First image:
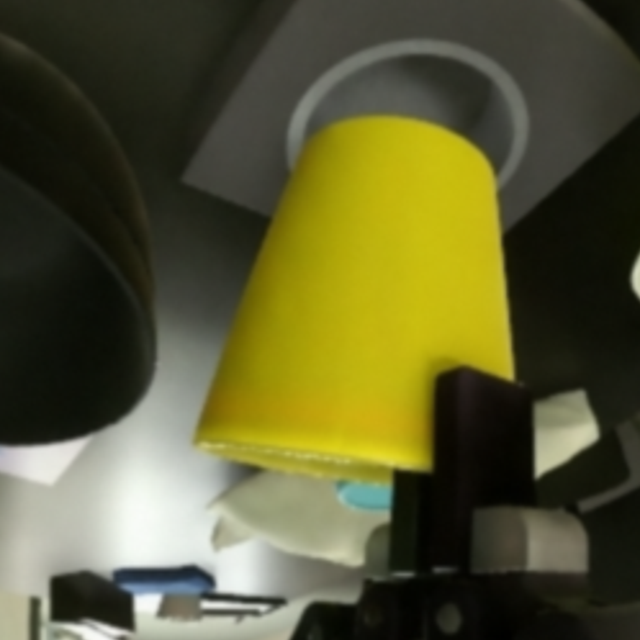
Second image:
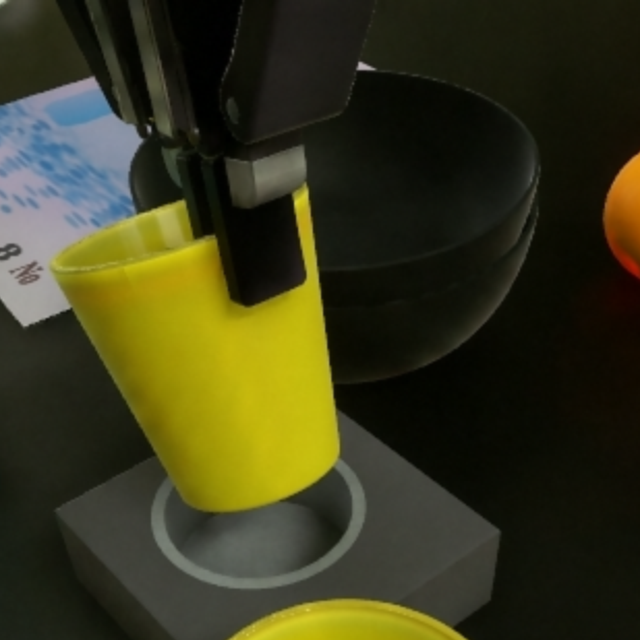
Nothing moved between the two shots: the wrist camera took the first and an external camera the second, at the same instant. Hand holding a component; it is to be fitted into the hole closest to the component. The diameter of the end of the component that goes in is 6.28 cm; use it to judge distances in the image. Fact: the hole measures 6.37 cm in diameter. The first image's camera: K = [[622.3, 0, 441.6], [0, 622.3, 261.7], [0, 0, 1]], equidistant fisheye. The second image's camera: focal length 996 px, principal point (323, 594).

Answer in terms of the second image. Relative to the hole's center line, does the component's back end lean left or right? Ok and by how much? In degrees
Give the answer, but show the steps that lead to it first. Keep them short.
Leading end at (261, 472)
50 mm back along its center line: (213, 329)
If it were straight, that would be at (247, 348)
The difference has a component of 32.5 px left
At about 3.34 px/mm, that's 32.5 / 3.34 = 9.7 mm
Its back end leans asin(9.7 / 50) = 11° that way, so its leading end points right
So: 11° left

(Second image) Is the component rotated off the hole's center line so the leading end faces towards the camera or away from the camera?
towards

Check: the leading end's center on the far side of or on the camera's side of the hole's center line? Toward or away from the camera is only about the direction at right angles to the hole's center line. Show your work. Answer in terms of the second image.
The second image: leading end at (261, 472), hole at (258, 507)
The first image: leading end at (396, 171), hole at (410, 147)
Let g be the gap along the axis, d the offset away from the second image's camera, and s the offset to the right in the second image
s ≈ 2.3 mm
In the second image it looks 11.2 mm out along the axis: 0.71 g + 0.71 d = 11.2
In the first image it looks -5.2 mm across the axis (right is positive): -0.99 d - 0.15 s = -5.2
Solving: g = 10.9 mm, d = 4.9 mm
So: far side

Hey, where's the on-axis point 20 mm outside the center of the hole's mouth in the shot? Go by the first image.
(420, 192)

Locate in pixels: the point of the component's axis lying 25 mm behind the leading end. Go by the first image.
(384, 252)

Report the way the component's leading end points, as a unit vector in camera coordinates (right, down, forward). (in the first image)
[0.09, -0.91, 0.40]

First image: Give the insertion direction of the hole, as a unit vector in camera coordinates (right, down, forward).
[-0.18, -0.75, 0.63]

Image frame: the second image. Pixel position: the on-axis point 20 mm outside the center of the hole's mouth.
(253, 463)

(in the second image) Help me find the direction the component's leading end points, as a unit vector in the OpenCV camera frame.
[0.26, 0.82, 0.51]

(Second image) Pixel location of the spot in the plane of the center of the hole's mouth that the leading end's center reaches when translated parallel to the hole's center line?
(263, 496)

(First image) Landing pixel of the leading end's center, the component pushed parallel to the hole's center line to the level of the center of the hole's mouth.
(391, 147)

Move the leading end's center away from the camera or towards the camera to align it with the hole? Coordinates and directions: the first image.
away

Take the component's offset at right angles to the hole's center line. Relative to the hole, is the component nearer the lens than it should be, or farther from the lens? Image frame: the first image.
Nearer
